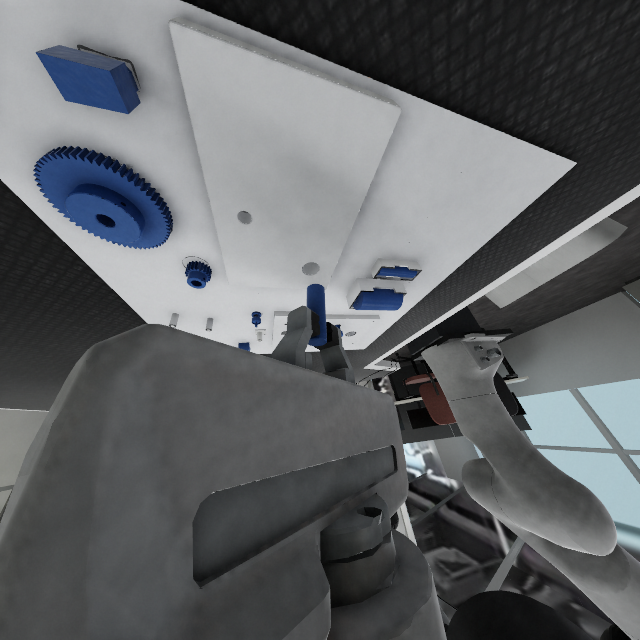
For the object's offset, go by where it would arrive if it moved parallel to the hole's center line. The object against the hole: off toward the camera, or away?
toward the camera
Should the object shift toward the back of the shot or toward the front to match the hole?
Toward the back
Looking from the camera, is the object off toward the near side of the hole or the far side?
Near side
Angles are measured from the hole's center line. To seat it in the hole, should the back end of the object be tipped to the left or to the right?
right
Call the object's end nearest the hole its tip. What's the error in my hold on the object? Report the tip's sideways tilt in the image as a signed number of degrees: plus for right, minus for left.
7°
